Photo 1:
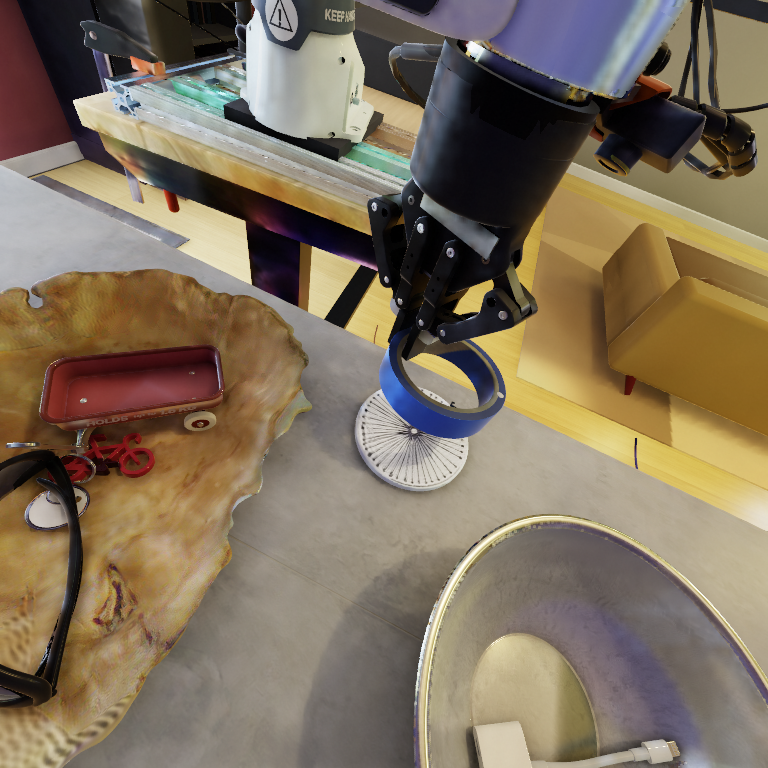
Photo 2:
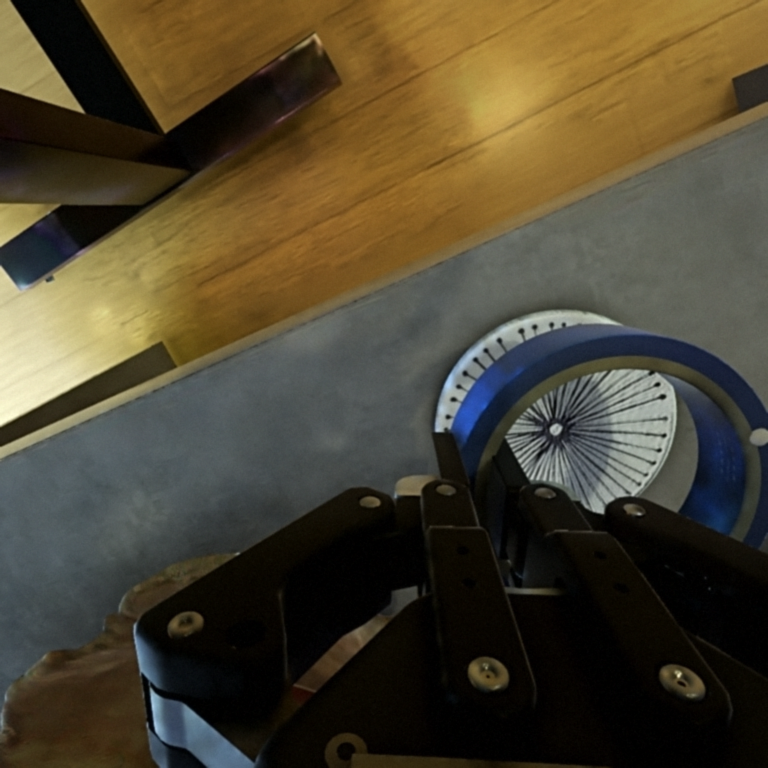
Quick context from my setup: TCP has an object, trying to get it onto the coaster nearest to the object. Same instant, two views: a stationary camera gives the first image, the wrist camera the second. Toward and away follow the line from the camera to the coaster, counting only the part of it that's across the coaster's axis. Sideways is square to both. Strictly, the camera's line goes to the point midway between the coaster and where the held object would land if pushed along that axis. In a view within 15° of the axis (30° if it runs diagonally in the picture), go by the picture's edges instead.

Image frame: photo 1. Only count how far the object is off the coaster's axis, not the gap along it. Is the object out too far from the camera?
Yes
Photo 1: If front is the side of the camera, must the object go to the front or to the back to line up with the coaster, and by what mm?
To the front, 11.3 mm.
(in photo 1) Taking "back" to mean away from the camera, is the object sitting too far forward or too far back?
too far back
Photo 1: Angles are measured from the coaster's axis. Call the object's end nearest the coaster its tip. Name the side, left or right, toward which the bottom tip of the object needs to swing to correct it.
right
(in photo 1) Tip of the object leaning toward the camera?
Yes
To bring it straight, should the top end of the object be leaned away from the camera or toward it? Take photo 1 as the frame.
Lean it 4.9 degrees toward the camera.
